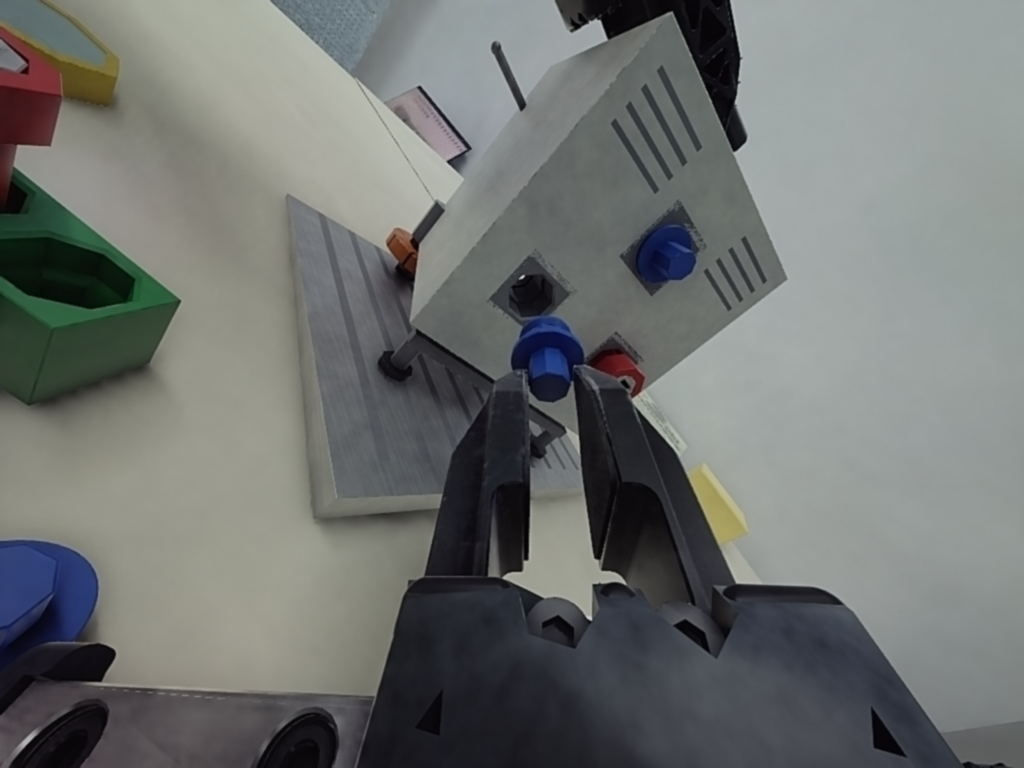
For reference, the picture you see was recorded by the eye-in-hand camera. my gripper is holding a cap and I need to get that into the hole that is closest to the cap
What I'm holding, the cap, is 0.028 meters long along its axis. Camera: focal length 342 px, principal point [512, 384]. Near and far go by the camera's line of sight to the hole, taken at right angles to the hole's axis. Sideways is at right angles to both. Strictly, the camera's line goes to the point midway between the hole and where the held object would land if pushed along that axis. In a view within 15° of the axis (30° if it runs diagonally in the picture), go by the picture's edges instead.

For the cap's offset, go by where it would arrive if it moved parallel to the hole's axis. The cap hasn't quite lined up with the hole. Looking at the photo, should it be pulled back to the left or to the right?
It should be pulled back to the right.
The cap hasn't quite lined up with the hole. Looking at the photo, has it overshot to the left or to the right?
It has overshot to the left.
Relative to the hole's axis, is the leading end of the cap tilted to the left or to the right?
right
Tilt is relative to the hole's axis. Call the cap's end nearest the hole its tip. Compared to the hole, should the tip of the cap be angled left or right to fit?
Left.
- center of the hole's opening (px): [531, 297]
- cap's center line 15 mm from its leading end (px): [547, 361]
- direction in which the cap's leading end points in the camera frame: [0.02, -0.64, 0.77]
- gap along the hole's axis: 3.2 cm
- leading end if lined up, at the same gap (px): [551, 334]
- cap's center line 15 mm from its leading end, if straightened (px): [556, 359]
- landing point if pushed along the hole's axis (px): [526, 298]
